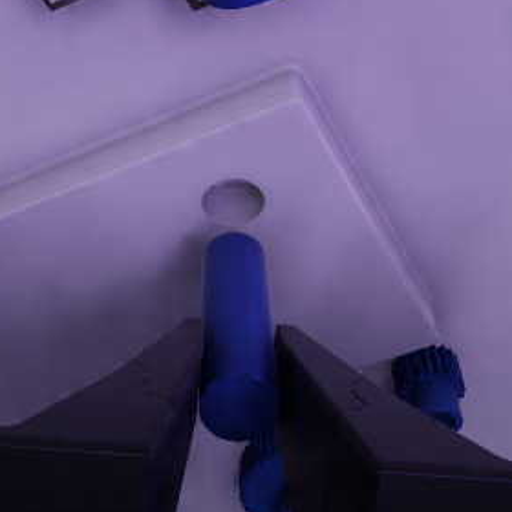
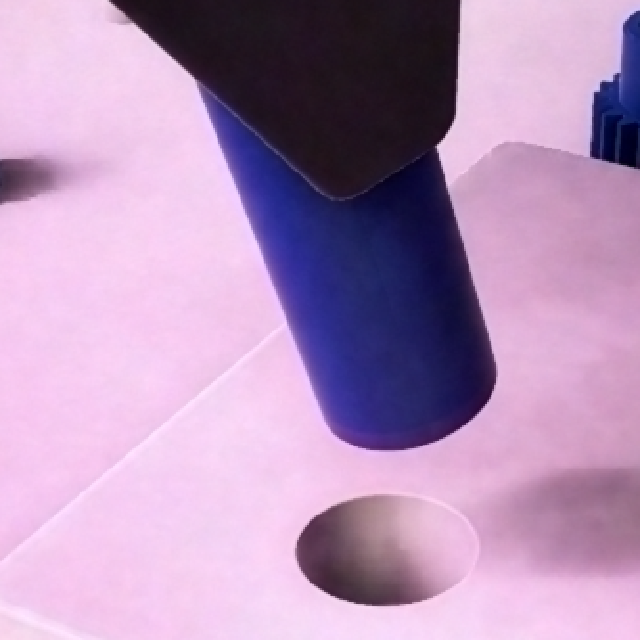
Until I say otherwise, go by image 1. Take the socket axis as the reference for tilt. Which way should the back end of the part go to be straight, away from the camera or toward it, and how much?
Away from the camera, 15.0 degrees.
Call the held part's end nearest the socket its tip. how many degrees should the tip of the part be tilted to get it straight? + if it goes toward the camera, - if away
+15.0°
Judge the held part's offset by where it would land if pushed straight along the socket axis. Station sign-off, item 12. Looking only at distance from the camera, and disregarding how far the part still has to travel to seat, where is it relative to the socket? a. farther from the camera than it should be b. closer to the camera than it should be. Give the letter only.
a
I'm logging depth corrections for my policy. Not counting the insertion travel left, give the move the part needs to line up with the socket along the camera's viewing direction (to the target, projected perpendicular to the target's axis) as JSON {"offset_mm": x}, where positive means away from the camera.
{"offset_mm": -2.8}
